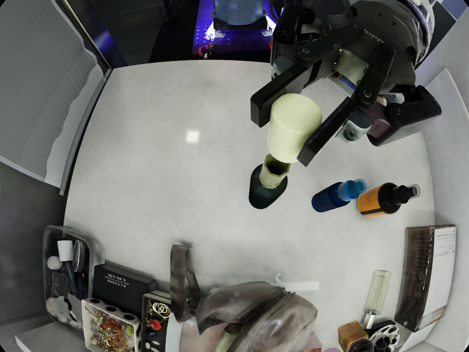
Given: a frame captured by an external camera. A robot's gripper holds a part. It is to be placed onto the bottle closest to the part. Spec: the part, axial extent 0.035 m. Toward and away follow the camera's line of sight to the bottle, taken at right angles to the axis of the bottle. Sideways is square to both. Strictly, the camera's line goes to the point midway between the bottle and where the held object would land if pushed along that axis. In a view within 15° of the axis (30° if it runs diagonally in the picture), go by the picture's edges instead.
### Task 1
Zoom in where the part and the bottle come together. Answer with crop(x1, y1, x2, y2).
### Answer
crop(230, 90, 340, 200)
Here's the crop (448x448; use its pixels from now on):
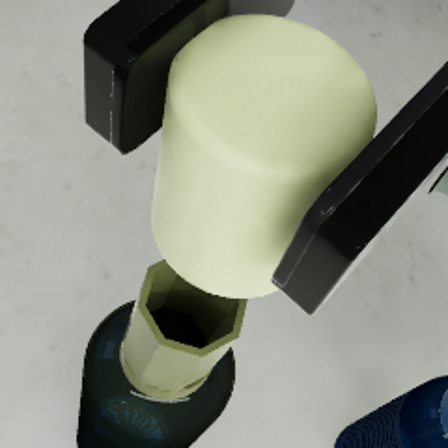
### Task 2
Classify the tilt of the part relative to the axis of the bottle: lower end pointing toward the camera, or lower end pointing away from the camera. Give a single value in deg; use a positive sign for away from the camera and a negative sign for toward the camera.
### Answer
-3
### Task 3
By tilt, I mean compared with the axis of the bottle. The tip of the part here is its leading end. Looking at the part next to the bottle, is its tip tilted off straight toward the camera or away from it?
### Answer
Its tip is tilted off toward the camera.
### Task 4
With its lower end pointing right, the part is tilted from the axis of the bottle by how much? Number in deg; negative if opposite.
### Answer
+4
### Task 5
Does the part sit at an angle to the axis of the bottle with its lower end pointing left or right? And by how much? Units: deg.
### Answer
4 degrees right
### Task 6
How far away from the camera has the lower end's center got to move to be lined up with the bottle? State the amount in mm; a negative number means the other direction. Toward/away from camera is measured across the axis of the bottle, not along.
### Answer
-3
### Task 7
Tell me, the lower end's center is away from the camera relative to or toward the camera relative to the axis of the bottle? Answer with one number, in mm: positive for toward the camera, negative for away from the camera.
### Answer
-3
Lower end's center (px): (232, 227)
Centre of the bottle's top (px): (193, 300)
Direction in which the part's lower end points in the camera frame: [0.05, 0.33, 0.94]
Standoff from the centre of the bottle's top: 28 mm
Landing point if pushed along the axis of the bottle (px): (198, 287)
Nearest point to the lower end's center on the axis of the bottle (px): (226, 242)
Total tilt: 5 degrees
